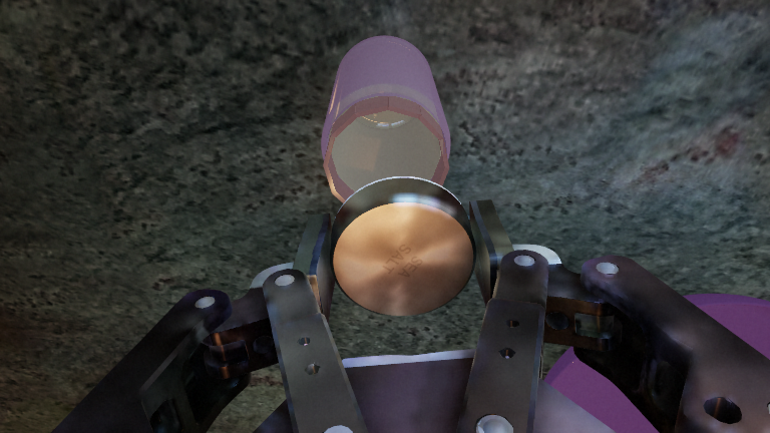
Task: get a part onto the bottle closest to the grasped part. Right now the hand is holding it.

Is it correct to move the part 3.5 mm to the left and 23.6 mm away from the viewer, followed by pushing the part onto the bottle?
No. That move goes the wrong way. Shift the part 3.5 mm to the left and 23.6 mm toward the viewer. Then guide it straight on.

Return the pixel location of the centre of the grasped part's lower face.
[401, 237]

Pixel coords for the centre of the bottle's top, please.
[386, 166]

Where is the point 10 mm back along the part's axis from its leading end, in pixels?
[402, 255]

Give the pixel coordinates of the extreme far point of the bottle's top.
[389, 220]

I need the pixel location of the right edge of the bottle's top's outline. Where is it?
[449, 163]

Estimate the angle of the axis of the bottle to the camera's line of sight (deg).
25°

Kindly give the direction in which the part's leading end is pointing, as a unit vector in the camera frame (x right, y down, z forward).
[-0.03, -0.52, 0.85]

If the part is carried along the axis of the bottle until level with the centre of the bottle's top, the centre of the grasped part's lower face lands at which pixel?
[400, 231]
